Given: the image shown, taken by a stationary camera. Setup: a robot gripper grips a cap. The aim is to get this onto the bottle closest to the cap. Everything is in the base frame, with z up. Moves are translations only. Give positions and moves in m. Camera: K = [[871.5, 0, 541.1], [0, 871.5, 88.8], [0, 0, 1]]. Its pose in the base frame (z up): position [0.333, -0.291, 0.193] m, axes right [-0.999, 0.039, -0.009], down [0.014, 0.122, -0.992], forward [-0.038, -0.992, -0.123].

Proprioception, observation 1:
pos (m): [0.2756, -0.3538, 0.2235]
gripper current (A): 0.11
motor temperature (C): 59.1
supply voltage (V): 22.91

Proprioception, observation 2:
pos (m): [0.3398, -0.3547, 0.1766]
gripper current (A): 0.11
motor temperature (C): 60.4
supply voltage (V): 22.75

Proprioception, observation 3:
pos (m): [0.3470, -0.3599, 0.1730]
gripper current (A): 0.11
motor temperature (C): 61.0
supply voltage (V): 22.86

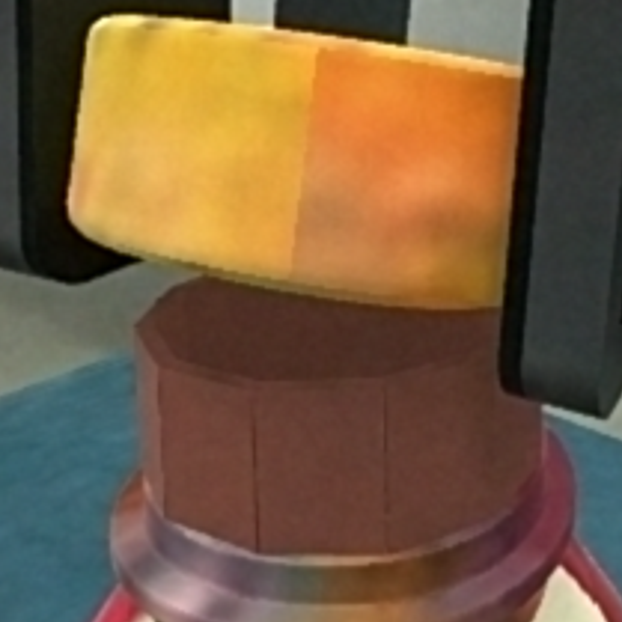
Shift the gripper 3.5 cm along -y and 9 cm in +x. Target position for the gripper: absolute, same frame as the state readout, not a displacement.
[0.4370, -0.3949, 0.1730]

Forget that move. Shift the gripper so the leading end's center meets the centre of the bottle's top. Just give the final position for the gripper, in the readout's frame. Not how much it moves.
[0.3469, -0.3629, 0.1678]

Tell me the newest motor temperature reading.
61.0 C

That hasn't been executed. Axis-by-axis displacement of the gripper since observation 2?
[0.0072, -0.0052, -0.0036]
